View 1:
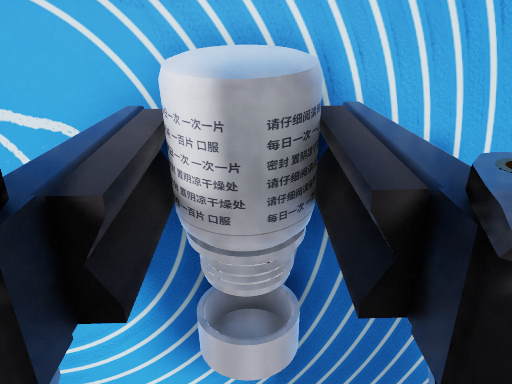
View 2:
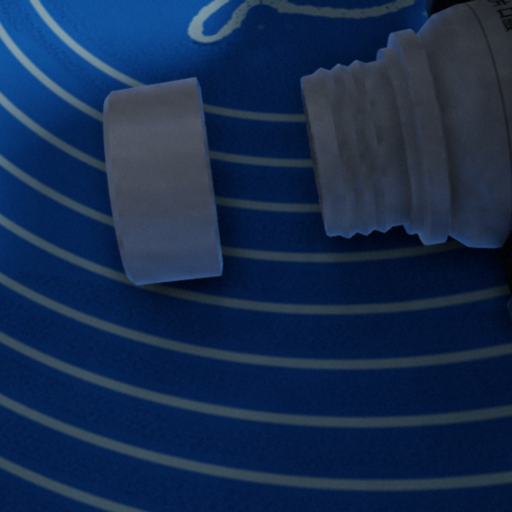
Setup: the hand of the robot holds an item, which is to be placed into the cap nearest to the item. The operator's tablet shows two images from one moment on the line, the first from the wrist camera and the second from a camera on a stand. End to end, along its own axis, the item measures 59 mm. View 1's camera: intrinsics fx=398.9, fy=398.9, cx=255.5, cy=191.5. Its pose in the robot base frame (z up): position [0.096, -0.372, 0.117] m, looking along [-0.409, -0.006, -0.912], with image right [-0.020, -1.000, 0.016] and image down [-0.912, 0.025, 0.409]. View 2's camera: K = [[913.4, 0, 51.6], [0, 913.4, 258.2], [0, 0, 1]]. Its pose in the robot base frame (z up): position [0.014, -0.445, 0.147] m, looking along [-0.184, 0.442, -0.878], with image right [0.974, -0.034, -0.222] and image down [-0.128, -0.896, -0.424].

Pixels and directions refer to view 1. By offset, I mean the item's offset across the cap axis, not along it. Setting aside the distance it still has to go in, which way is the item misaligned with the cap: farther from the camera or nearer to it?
Nearer
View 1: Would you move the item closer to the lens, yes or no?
No
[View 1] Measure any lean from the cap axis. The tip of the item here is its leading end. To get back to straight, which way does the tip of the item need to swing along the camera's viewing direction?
Toward the camera
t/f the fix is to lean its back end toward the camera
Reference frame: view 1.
false
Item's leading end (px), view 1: (247, 266)
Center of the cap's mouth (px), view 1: (248, 305)
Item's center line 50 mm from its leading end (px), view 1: (241, 95)
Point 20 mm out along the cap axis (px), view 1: (246, 250)
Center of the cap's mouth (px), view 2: (211, 176)
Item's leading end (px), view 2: (313, 157)
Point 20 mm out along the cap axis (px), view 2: (340, 158)
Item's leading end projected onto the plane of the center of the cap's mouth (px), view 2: (210, 171)
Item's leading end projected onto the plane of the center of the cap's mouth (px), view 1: (248, 309)
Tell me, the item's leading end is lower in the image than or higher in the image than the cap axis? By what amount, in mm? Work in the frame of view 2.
Higher, 1 mm
